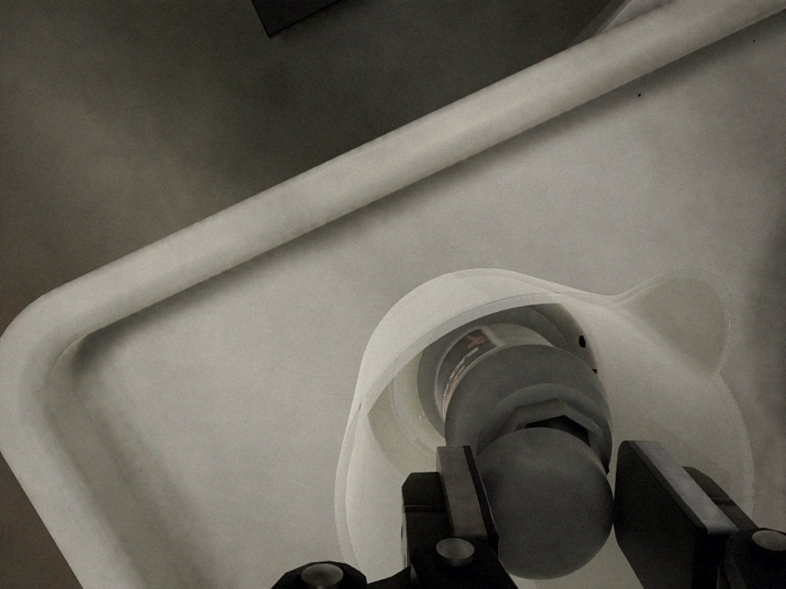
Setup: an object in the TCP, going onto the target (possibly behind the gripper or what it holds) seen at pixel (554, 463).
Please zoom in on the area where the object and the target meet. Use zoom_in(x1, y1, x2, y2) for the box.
zoom_in(440, 309, 720, 589)
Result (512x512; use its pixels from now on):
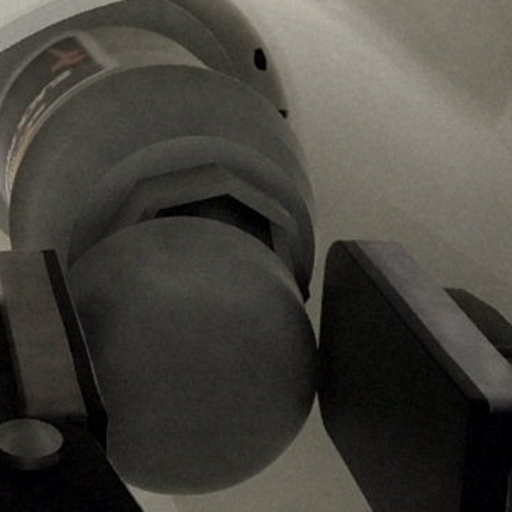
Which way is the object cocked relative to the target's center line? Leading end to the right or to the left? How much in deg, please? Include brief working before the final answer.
Leading end at (174,344)
10 mm back along its center line: (194,387)
If it were straight, that would be at (196,383)
The difference has a component of 1.6 px to the left
At about 9.53 px/mm, that's 1.6 / 9.53 = 0.2 mm
Its tail end leans asin(0.2 / 10) = 1° that way, so its leading end points to the right
Final answer: Right, 1°
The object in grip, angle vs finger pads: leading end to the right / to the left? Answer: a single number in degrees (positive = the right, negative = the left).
0
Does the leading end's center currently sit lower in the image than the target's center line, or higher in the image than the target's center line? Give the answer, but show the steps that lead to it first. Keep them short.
Leading end at (174,344), target at (208,281)
Gap along the axis ≈ 6.5 mm
Pushed straight on, it lands at (161,321)
Its miss has a component of 38.9 px toward the bottom of the picture
Scale that way ≈ 8.36 px/mm
Offset = 38.9 / 8.36 = 4.7 mm
Final answer: Lower
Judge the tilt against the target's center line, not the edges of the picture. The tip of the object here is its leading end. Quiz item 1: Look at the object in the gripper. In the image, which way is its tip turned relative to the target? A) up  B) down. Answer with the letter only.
A
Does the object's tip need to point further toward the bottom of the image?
Yes
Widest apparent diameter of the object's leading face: 272 px
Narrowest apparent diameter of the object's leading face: 246 px
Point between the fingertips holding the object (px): (187,331)
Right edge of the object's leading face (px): (308,341)
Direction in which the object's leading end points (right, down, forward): [-0.05, -0.21, 0.98]
